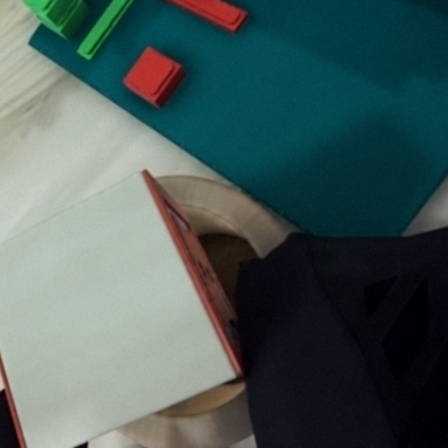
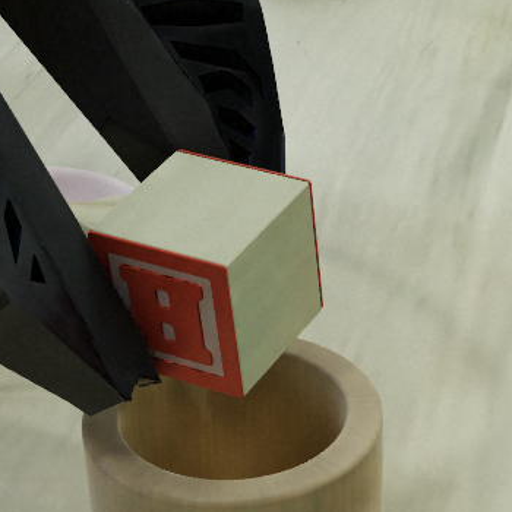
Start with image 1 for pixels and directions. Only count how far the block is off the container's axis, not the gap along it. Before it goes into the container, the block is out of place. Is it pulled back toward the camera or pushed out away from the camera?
Pulled back
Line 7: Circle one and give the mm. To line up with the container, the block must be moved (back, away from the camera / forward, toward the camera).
Back, away from the camera, 0.9 mm
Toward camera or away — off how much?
0.9 mm toward the camera.
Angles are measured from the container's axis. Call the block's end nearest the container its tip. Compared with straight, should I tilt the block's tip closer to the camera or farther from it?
Closer to the camera.
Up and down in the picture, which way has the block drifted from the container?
Down
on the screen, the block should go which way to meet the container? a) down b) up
b
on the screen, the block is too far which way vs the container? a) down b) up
a
